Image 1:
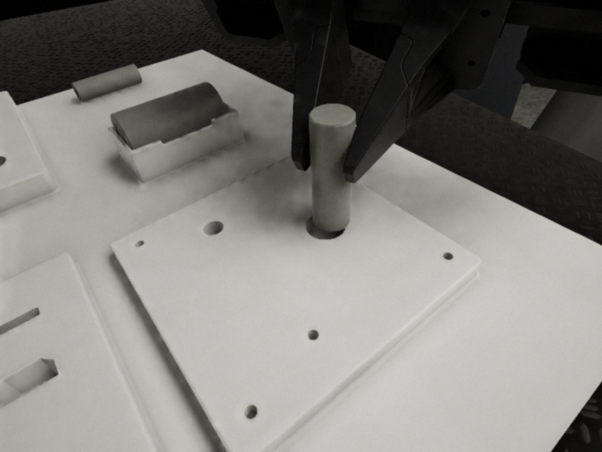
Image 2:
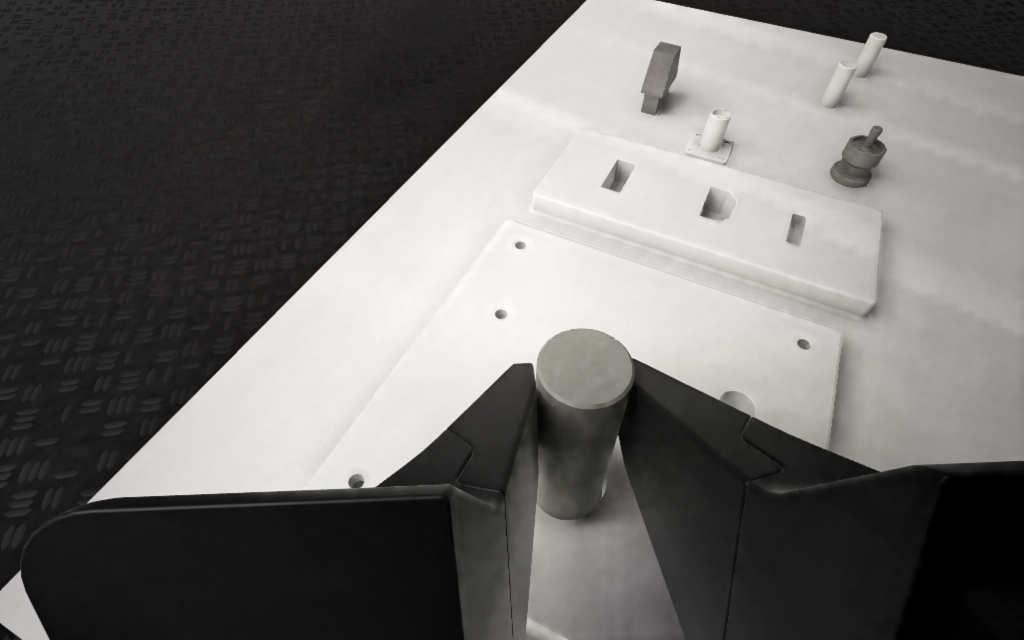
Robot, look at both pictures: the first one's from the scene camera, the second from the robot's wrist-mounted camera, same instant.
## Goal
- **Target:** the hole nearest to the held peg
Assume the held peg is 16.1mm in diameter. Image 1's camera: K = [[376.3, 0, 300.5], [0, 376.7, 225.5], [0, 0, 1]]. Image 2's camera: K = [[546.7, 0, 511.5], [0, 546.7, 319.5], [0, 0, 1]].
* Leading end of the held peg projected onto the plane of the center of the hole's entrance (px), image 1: (331,221)
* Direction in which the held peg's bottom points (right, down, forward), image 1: [0.05, 0.71, 0.70]
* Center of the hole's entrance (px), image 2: (570,476)
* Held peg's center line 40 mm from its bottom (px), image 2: (580,395)
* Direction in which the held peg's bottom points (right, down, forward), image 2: [0.01, 0.64, 0.77]
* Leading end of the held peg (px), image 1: (331,219)

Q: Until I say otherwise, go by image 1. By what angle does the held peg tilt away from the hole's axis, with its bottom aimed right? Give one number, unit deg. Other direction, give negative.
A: -1

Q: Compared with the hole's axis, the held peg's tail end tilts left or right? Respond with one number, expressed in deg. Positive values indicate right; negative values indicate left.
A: 1
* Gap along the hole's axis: 1.4 mm
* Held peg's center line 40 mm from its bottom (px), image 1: (332,138)
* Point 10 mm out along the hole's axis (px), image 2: (575,458)
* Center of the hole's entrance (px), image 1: (325,225)

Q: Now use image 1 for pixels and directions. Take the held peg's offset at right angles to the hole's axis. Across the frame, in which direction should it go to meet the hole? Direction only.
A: left
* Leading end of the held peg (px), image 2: (565,486)

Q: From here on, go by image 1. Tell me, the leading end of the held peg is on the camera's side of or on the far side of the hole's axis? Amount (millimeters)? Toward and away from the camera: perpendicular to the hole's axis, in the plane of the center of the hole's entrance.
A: Far side, 2.1 mm

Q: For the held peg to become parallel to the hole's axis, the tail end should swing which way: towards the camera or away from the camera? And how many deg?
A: Away, 1 degree
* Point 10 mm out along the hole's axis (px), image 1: (324,207)
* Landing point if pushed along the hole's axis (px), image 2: (564,488)

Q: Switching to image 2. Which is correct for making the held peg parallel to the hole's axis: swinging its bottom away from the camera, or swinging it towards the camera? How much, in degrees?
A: 0 degrees
